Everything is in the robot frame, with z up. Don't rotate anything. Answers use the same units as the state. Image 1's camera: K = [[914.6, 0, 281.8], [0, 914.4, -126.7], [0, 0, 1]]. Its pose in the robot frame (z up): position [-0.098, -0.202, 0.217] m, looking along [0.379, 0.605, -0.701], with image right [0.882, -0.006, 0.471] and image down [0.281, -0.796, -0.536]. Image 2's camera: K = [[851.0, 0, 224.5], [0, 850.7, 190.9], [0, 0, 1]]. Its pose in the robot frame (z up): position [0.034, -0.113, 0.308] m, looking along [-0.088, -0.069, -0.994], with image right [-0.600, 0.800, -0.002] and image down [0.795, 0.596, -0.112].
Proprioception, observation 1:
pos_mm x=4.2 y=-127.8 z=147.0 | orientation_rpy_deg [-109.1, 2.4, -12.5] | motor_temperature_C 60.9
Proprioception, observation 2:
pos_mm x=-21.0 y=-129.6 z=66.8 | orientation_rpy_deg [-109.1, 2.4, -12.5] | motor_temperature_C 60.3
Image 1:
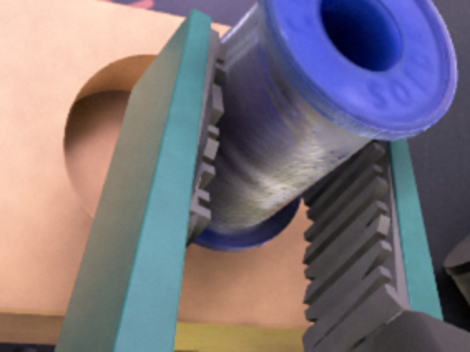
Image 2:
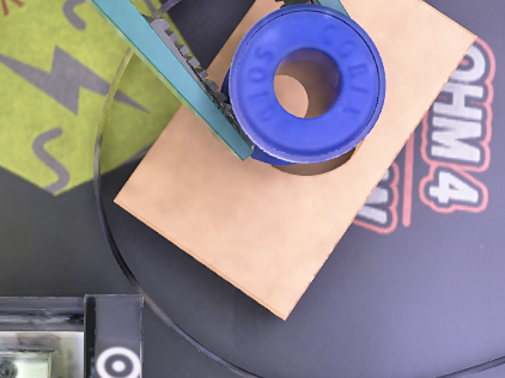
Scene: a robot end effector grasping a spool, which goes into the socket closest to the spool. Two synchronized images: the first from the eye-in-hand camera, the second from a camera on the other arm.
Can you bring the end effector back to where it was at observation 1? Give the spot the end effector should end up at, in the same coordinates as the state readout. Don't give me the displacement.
x=4.2 y=-127.8 z=147.0

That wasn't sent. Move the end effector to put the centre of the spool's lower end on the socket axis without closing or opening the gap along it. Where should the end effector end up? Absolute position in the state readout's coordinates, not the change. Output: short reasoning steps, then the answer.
Now at x=-21.0 y=-129.6 z=66.8
Move by x=-6.1 y=6.7 z=0.0
x: -21.0 - 6.1 = -27.1
y: -129.6 + 6.7 = -122.9
z: 66.8 + 0.0 = 66.8
Final answer: x=-27.1 y=-122.9 z=66.8

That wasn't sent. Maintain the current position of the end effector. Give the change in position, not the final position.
x=0.0 y=0.0 z=0.0
